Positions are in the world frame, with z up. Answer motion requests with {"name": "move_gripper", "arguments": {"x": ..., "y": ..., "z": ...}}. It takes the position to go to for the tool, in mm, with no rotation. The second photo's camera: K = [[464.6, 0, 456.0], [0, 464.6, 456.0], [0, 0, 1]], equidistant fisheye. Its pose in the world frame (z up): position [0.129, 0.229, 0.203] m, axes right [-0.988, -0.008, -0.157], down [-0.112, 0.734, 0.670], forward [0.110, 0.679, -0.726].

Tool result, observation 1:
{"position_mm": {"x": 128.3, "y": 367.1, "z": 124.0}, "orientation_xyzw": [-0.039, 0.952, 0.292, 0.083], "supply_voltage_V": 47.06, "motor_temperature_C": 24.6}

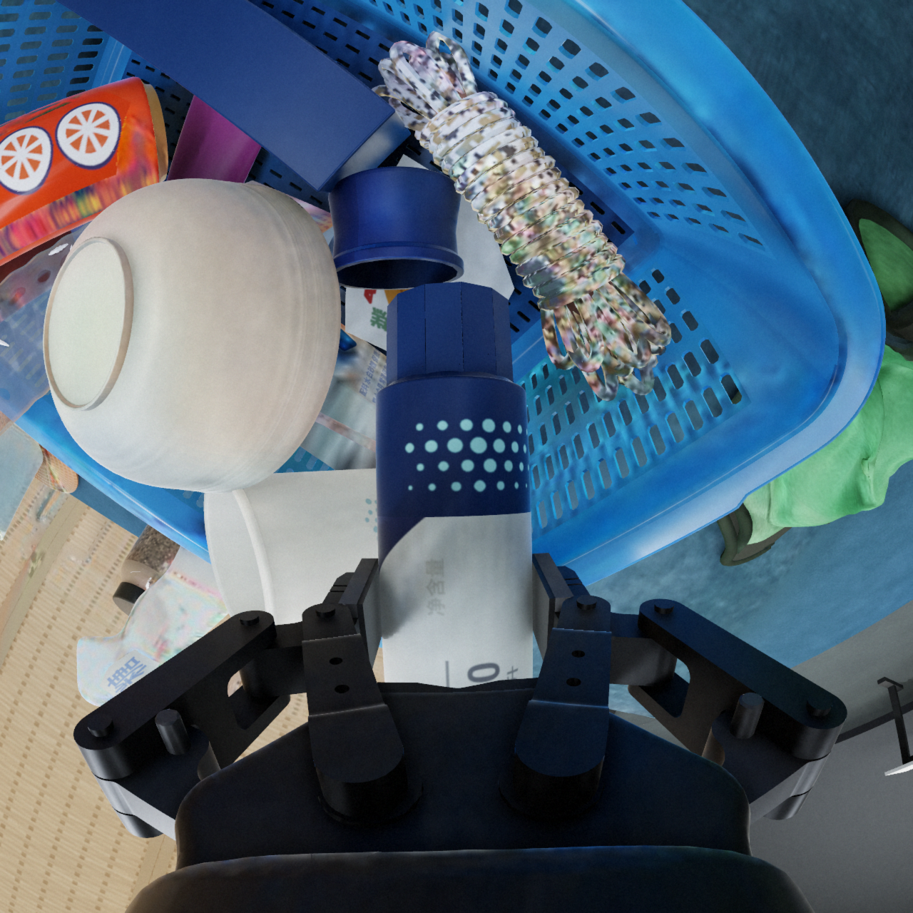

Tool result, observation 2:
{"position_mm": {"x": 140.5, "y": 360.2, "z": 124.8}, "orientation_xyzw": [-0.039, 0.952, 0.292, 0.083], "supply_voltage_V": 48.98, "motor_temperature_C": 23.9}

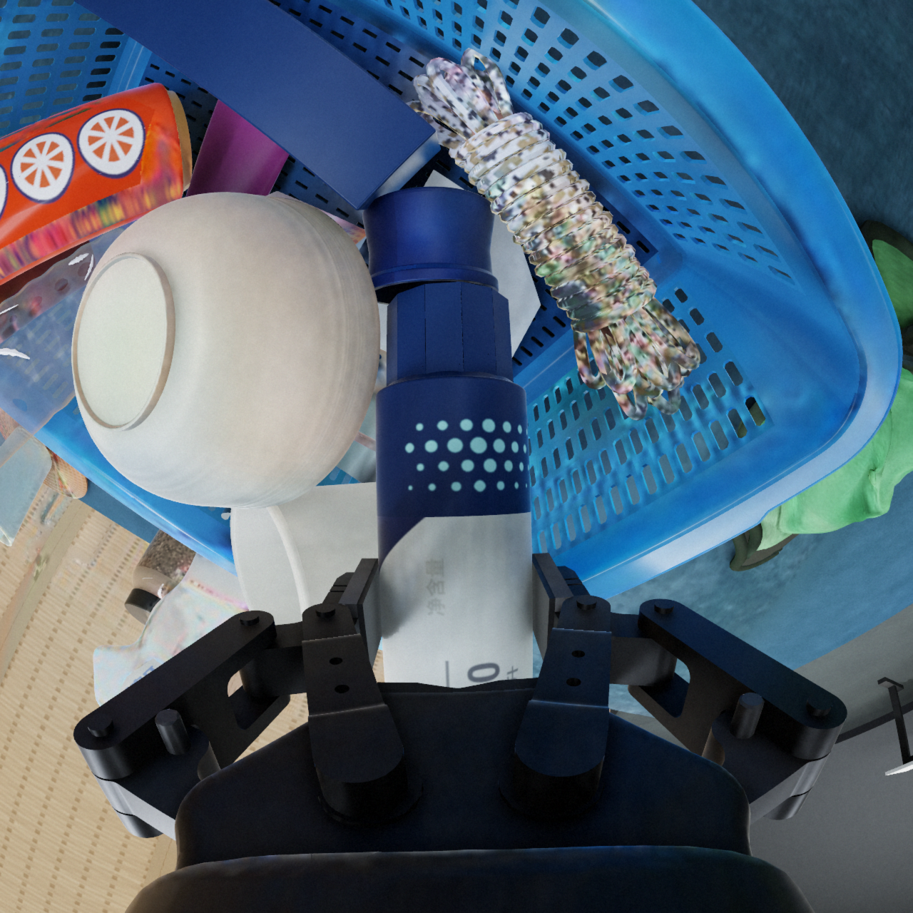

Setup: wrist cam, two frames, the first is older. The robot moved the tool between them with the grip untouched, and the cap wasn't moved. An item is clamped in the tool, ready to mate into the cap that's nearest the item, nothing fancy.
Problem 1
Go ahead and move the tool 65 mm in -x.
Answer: {"name": "move_gripper", "arguments": {"x": 75.5, "y": 360.2, "z": 124.8}}
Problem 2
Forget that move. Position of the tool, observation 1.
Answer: {"x": 128.3, "y": 367.1, "z": 124.0}
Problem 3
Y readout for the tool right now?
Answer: 360.2
